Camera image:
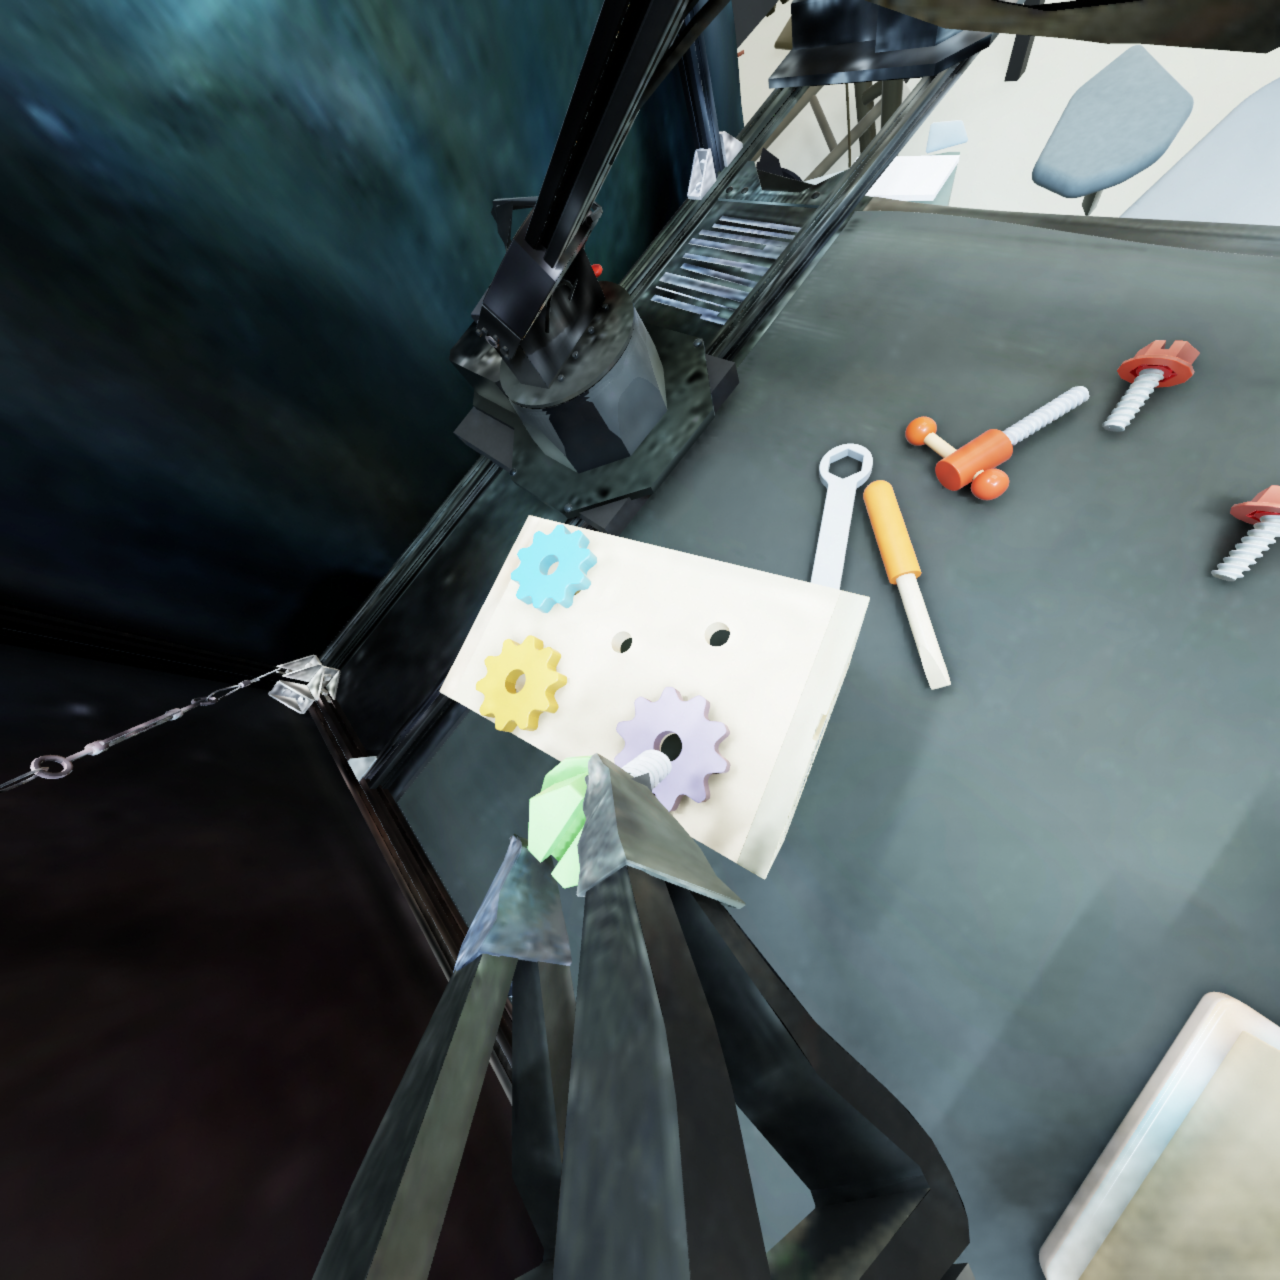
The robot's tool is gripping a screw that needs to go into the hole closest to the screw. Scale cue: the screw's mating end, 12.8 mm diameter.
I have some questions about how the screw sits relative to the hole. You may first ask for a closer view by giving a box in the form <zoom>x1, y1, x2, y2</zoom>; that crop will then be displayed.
<zoom>620, 700, 730, 810</zoom>
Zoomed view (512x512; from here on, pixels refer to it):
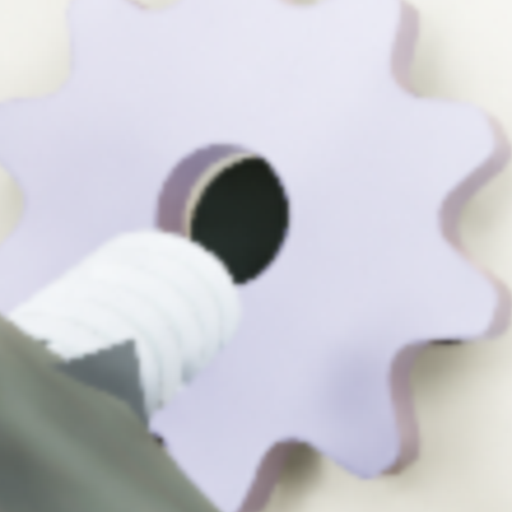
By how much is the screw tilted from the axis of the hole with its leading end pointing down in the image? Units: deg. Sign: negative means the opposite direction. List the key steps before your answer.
Leading end at x=178, y=292
10 mm back along its center line: x=128, y=334
If it were straight, that would be at x=134, y=285
The difference has a component of 48.8 px down in the image
At about 13.64 px/mm, that's 48.8 / 13.64 = 3.6 mm
Its rear end leans asin(3.6 / 10) = 21° that way, so its leading end points up in the image
Answer: -21
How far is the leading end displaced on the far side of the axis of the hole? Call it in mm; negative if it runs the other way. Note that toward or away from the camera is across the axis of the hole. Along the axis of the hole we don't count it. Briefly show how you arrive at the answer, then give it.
Leading end at x=178, y=292, hole at x=221, y=214
Gap along the axis ≈ 28.7 mm
Pushed straight in, it lands at x=282, y=307
Its miss has a component of 76.3 px towards the camera
Scale that way ≈ 10.16 px/mm
Offset = 76.3 / 10.16 = 7.5 mm
Answer: -7.5
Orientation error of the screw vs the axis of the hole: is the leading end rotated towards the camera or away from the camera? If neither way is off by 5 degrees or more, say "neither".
neither
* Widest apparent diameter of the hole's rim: 143 px
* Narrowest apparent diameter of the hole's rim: 130 px
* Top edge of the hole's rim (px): x=233, y=144
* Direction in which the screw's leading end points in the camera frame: [0.42, -0.06, 0.91]
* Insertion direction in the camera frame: [0.37, 0.30, 0.88]
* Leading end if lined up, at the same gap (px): x=111, y=186
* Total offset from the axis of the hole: 10.4 mm
